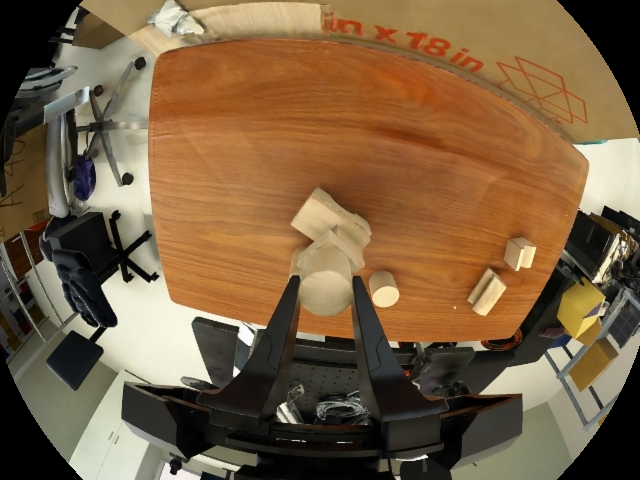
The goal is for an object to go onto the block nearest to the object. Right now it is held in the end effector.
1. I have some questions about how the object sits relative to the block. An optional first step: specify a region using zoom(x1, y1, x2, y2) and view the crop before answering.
zoom(270, 220, 380, 330)
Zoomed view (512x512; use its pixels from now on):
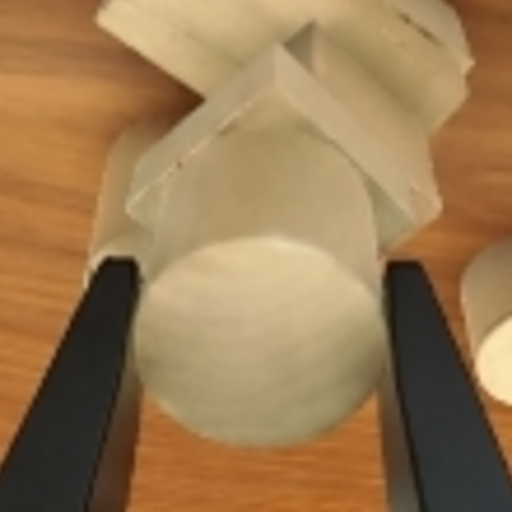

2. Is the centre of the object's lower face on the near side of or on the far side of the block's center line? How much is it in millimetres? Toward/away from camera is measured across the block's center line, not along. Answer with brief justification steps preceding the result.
Leading end at (266, 223), block at (269, 217)
Gap along the axis ≈ 2.4 mm
Pushed straight on, it lands at (267, 214)
Its miss has a component of 3.2 px to the near side
Scale that way ≈ 6.11 px/mm
Offset = 3.2 / 6.11 = 0.5 mm
=> Near side, 0.5 mm

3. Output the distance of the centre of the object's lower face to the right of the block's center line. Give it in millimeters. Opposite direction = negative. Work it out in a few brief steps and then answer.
Leading end at (266, 223), block at (269, 217)
Gap along the axis ≈ 2.4 mm
Pushed straight on, it lands at (267, 214)
Its miss has a component of 2.9 px left
Scale that way ≈ 7.22 px/mm
Offset = 2.9 / 7.22 = 0.4 mm
=> -0.4
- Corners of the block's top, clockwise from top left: (121, 210), (274, 81), (418, 223), (265, 335)
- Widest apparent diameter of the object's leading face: 212 px
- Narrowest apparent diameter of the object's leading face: 185 px
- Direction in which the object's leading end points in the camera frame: [0.05, -0.36, 0.93]
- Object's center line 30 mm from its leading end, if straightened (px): (258, 364)
